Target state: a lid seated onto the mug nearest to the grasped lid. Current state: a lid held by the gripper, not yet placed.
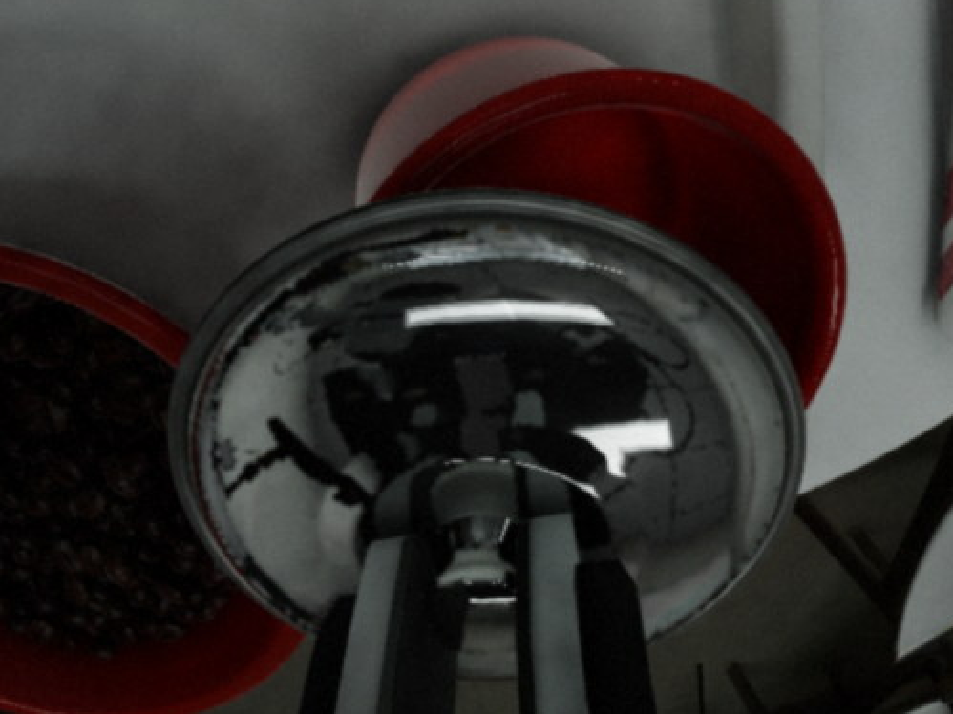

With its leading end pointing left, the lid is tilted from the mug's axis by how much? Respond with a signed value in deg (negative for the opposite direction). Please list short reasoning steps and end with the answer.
Leading end at (486, 494)
20 mm back along its center line: (482, 601)
If it were straight, that would be at (511, 598)
The difference has a component of 27.3 px left
At about 7.68 px/mm, that's 27.3 / 7.68 = 3.6 mm
Its rear end leans asin(3.6 / 20) = 10° that way, so its leading end points right
Answer: -10
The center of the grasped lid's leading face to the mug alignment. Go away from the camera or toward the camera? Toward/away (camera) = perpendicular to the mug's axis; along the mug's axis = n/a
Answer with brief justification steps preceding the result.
Leading end at (486, 494), mug at (610, 359)
Gap along the axis ≈ 17.1 mm
Pushed straight on, it lands at (469, 424)
Its miss has a component of 11.3 px away from the camera
Scale that way ≈ 4.87 px/mm
Offset = 11.3 / 4.87 = 2.3 mm
Answer: Toward
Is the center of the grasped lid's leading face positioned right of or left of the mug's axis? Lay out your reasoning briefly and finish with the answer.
Leading end at (486, 494), mug at (610, 359)
Gap along the axis ≈ 17.1 mm
Pushed straight on, it lands at (469, 424)
Its miss has a component of 155.8 px left
Scale that way ≈ 6.12 px/mm
Offset = 155.8 / 6.12 = 25.5 mm
Answer: Left
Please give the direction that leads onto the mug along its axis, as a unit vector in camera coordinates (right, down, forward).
[-0.21, -0.59, 0.78]
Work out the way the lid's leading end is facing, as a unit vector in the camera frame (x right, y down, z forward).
[-0.03, -0.61, 0.79]
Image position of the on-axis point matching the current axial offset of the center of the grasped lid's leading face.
(644, 422)
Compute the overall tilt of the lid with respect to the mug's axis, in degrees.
11°
